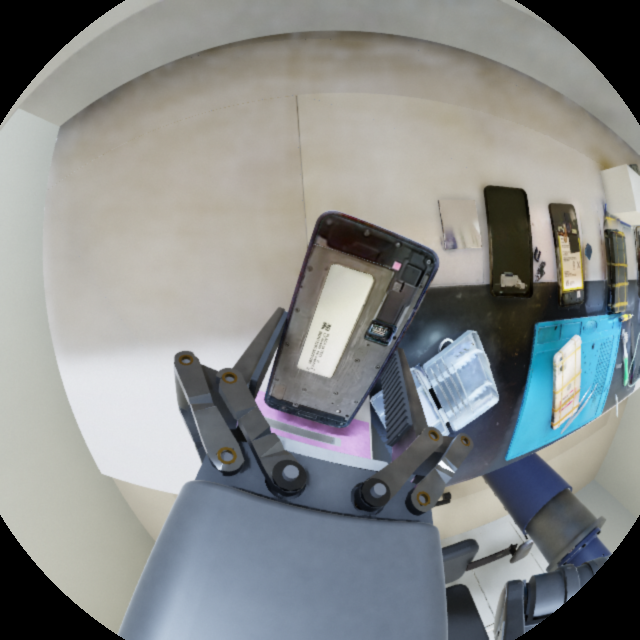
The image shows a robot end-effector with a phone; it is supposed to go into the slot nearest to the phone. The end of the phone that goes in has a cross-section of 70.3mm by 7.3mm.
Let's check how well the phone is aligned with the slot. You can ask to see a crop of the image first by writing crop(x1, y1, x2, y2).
crop(100, 130, 480, 510)
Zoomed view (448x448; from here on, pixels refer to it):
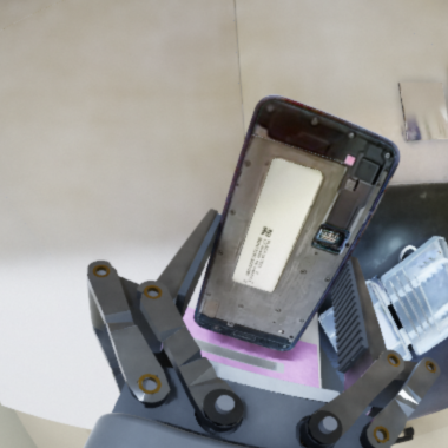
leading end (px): (241, 337)
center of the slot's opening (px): (231, 354)
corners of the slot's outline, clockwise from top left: (187, 336), (277, 362), (276, 371), (184, 344)
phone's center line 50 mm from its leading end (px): (265, 285)
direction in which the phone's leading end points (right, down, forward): [-0.31, 0.83, 0.47]
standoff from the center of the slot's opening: 25.4 mm
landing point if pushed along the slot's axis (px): (232, 357)
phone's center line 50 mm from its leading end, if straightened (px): (266, 285)
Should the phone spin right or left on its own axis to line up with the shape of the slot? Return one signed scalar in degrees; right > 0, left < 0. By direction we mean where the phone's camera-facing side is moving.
+1
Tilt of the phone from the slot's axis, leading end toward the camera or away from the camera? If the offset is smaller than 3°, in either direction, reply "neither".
neither
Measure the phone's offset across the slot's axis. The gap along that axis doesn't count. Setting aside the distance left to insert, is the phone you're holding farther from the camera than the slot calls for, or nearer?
Nearer
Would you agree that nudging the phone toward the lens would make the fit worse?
Yes
